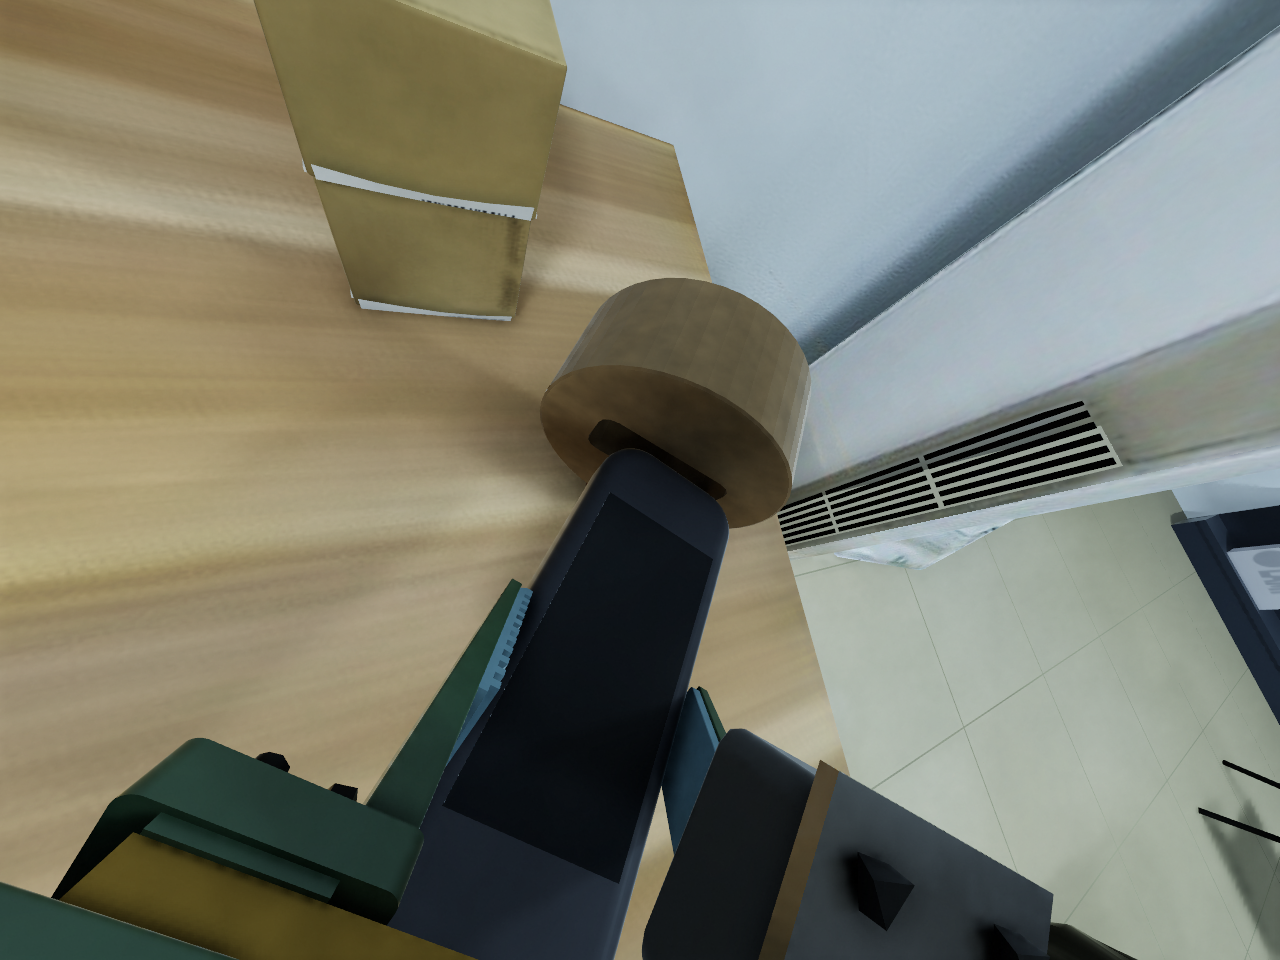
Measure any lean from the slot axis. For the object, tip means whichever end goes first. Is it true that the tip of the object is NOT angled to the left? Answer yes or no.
yes
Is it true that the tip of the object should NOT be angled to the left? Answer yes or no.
no
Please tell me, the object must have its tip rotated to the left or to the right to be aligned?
To the left.
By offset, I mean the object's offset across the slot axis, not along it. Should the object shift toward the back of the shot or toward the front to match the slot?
Toward the front
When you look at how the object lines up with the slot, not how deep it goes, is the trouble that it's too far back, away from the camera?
Yes
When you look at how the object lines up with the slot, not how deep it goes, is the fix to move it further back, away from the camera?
No
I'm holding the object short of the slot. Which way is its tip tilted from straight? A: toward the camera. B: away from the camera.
B
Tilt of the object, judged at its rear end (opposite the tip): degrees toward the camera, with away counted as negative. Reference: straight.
9°
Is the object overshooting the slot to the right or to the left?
right
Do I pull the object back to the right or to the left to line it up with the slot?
left
